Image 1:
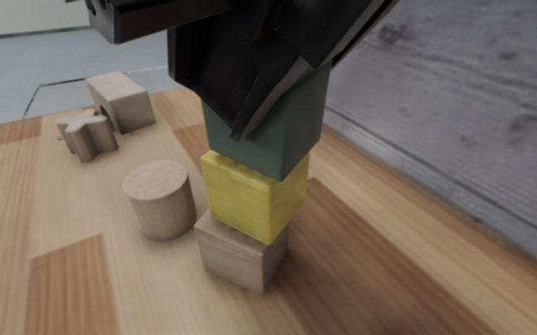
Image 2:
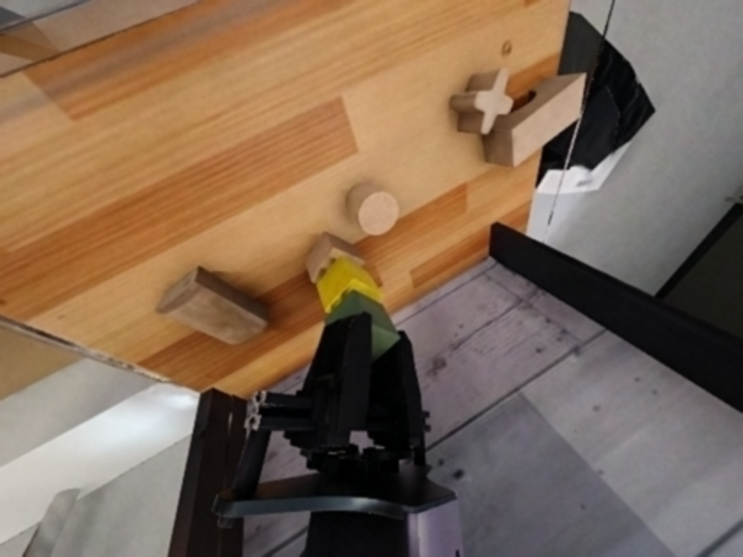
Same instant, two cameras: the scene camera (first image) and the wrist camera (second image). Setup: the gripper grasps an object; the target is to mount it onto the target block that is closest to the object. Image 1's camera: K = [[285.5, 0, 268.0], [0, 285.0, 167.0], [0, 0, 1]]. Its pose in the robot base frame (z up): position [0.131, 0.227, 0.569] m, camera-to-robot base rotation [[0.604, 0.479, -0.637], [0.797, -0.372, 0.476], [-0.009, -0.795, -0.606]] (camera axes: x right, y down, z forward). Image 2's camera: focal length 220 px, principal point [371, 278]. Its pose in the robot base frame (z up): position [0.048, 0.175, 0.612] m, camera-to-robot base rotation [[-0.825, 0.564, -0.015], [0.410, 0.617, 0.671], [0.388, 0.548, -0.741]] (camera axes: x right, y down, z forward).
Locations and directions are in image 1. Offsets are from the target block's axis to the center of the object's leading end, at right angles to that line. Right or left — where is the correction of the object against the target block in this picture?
Left

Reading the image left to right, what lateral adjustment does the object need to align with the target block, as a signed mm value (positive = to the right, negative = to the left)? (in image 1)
-3 mm

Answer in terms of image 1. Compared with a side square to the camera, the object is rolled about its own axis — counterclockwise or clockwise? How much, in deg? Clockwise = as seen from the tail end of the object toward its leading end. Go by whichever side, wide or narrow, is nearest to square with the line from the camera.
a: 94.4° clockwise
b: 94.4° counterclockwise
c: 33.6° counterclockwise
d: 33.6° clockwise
d

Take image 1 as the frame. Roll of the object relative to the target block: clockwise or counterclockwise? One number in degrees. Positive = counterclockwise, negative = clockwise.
-0.8

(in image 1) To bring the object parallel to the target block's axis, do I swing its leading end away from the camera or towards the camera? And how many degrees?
4.5° towards

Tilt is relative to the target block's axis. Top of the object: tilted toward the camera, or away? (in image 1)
Toward

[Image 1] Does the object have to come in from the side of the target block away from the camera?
No
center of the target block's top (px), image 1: [257, 149]
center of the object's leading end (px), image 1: [266, 143]
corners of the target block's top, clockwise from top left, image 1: [198, 156], [247, 122], [312, 142], [269, 186]
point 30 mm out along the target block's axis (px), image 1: [253, 60]
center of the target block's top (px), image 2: [355, 303]
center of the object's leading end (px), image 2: [354, 312]
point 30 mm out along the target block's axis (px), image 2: [374, 339]
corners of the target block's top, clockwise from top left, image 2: [353, 278], [384, 295], [357, 325], [324, 313]
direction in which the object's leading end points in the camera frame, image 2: [-0.31, -0.58, 0.76]
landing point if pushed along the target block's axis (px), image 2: [352, 308]
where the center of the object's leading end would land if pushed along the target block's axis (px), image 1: [266, 152]
